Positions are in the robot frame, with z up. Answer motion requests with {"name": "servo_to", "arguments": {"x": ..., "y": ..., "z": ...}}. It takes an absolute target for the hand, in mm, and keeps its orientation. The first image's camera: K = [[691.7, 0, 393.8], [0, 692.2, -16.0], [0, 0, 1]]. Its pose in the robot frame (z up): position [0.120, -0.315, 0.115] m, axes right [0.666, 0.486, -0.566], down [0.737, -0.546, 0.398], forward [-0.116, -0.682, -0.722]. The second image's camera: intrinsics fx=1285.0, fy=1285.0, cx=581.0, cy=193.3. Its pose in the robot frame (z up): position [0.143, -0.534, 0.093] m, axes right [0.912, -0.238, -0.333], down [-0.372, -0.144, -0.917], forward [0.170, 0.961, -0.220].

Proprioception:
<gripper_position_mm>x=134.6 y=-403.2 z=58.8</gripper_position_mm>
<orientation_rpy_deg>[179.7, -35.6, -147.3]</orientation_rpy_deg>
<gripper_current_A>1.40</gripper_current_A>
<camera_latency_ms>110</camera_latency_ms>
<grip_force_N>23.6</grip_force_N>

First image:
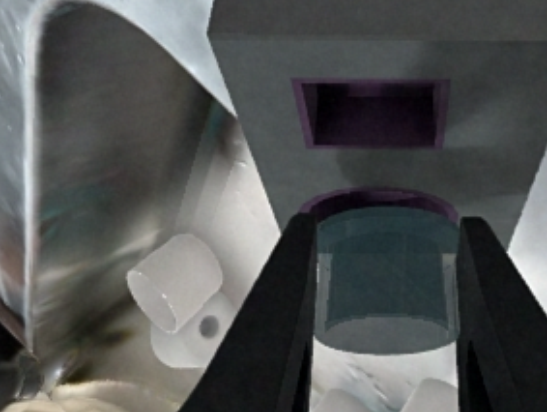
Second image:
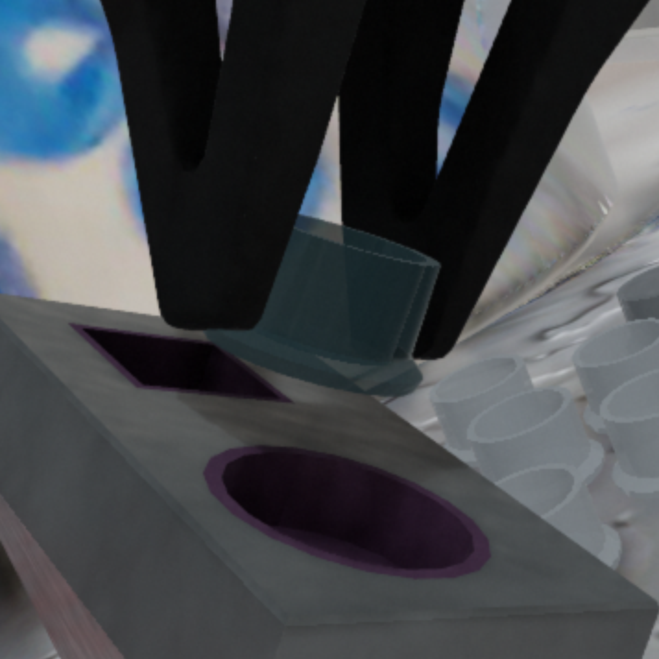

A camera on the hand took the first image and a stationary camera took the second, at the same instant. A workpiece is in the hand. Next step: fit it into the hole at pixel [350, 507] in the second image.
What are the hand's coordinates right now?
x=134.6 y=-403.2 z=58.8
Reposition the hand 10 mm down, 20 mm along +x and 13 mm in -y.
{"name": "servo_to", "arguments": {"x": 154.6, "y": -416.2, "z": 48.8}}
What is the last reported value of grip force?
23.6 N
